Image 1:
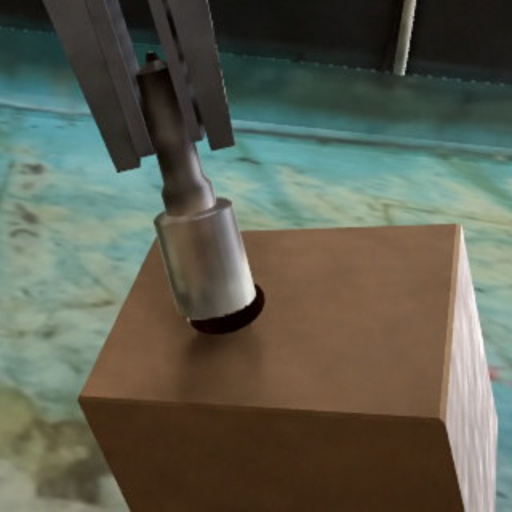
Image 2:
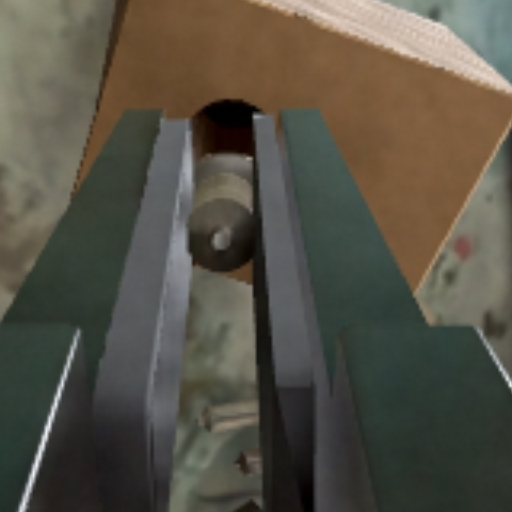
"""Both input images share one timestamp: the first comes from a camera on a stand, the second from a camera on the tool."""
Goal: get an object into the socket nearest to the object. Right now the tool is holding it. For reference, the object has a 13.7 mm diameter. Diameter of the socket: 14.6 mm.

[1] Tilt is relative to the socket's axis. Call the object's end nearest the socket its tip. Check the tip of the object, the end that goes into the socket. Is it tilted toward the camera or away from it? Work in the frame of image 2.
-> Away from it
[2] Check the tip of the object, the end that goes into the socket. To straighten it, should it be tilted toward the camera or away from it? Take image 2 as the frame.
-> Toward the camera
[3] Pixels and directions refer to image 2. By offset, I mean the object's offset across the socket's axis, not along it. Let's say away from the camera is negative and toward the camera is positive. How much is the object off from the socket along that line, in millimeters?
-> -6 mm
